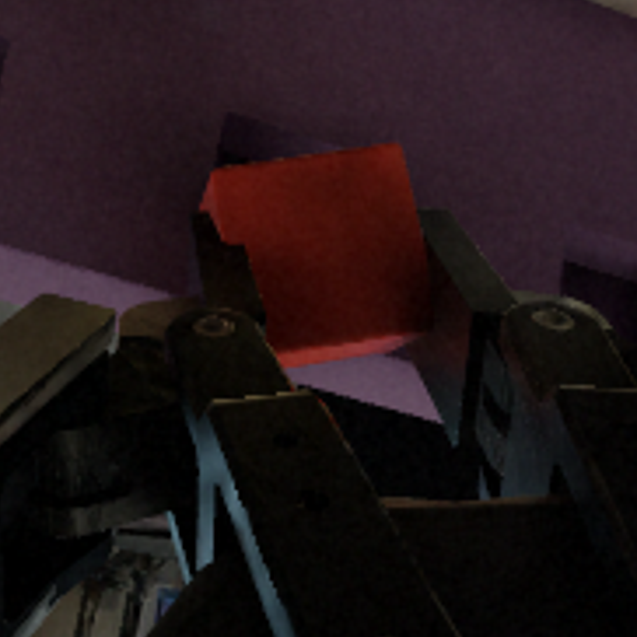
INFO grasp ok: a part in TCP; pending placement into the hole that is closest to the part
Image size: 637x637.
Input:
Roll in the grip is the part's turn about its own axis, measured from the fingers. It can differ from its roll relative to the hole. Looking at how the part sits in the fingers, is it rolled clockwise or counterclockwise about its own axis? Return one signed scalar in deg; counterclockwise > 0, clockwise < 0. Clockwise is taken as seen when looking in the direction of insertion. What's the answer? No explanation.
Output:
+8
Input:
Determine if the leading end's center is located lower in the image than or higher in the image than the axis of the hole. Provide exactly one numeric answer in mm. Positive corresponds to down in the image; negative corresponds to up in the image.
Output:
+16
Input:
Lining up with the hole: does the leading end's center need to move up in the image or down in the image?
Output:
Up
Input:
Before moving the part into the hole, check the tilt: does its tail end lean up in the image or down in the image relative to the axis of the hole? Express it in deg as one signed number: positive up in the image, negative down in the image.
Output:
-5
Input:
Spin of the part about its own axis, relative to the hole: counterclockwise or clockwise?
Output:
Counterclockwise
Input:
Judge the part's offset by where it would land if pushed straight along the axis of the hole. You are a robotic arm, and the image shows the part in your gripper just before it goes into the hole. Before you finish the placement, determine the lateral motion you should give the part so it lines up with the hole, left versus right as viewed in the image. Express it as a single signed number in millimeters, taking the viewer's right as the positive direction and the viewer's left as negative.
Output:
+3 mm
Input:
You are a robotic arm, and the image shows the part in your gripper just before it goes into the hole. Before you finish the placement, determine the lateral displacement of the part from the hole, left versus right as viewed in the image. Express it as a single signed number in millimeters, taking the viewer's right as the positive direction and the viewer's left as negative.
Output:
-3 mm
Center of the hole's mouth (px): (290, 208)
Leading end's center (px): (293, 282)
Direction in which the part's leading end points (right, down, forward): [-0.06, 0.26, 0.96]
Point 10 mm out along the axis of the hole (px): (312, 190)
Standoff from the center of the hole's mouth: 7 mm
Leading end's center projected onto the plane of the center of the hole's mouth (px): (279, 292)
